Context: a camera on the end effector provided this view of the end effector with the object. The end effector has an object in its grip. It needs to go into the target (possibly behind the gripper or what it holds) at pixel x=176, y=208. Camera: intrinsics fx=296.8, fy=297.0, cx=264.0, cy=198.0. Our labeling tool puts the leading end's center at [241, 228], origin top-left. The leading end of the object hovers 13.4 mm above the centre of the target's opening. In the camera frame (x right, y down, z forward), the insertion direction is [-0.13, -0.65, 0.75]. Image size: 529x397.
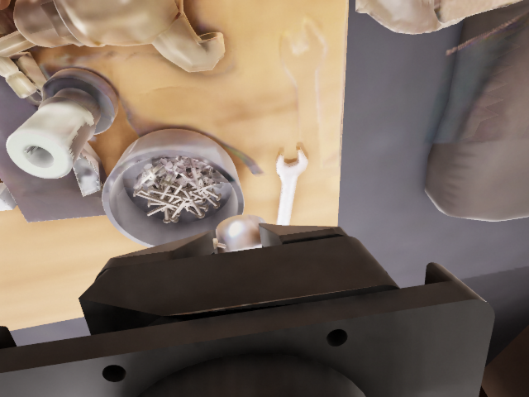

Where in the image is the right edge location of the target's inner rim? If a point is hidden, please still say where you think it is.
[238, 208]

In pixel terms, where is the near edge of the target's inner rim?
[172, 155]

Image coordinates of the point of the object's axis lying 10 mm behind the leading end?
[243, 244]

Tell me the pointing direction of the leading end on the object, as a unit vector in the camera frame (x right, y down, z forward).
[-0.13, -0.79, 0.59]

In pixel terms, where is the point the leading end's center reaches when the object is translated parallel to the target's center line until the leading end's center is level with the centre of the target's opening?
[240, 212]

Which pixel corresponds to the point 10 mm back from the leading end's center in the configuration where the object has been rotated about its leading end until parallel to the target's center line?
[243, 242]

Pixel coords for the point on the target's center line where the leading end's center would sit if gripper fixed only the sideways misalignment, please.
[174, 225]

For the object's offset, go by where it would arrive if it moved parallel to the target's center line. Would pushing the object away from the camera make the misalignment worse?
Yes

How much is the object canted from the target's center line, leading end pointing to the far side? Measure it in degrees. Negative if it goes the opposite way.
-12

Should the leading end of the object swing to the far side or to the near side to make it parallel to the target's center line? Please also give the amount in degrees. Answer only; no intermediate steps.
12° to the far side

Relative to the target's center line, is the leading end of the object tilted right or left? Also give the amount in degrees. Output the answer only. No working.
2° left

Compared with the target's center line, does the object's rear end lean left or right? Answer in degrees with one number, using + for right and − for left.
2
